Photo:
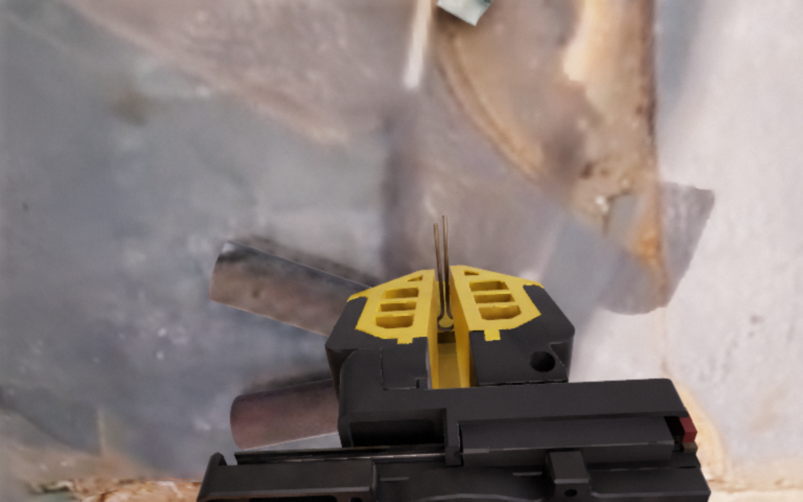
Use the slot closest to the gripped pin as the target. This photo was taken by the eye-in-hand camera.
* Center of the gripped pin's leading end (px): (446, 331)
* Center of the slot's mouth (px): (451, 336)
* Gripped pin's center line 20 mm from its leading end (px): (444, 287)
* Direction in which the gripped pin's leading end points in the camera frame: [0.09, 0.84, 0.54]
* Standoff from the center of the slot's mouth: 3.0 mm
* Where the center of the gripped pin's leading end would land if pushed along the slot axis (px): (447, 336)
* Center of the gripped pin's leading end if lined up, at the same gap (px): (451, 331)
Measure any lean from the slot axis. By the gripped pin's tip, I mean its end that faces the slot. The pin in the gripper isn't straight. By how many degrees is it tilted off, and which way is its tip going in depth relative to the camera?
9°, tip toward the camera
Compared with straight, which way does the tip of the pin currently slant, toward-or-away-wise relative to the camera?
Toward the camera
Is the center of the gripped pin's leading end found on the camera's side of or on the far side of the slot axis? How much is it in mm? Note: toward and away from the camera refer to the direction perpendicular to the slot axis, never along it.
0.4 mm to the far side
